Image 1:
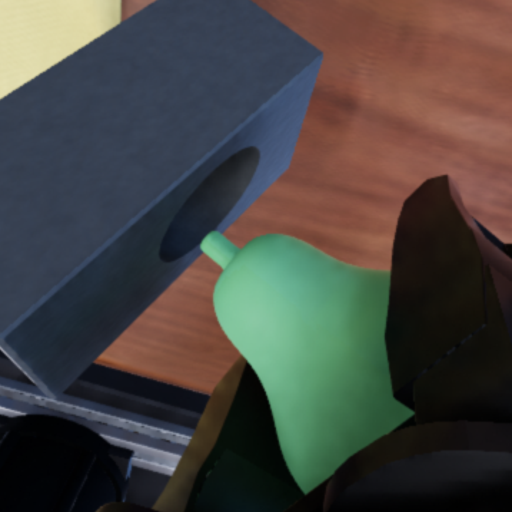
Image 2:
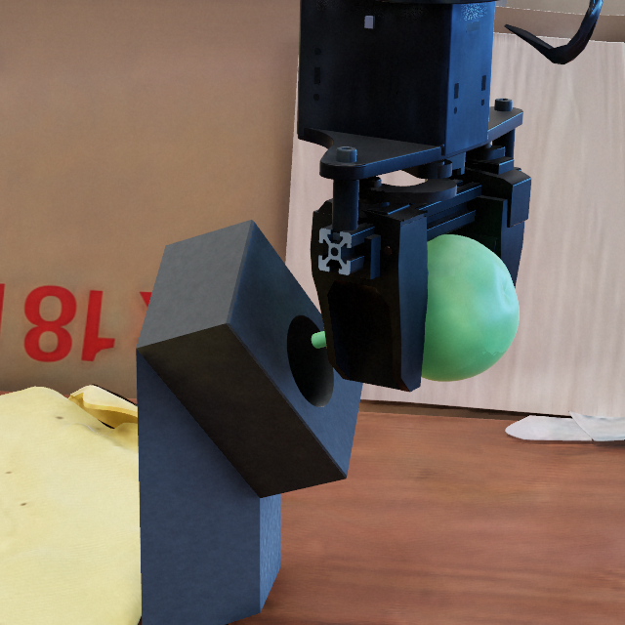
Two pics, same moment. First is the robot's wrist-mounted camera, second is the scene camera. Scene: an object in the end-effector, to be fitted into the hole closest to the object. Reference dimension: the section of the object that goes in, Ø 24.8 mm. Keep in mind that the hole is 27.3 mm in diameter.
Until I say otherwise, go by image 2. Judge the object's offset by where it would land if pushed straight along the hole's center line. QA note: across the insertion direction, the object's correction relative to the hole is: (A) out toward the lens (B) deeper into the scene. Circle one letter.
B
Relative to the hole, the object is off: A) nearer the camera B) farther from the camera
A
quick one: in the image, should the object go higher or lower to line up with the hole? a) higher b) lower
b
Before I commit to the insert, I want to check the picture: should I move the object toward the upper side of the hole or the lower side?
Move it toward the lower side in the picture.
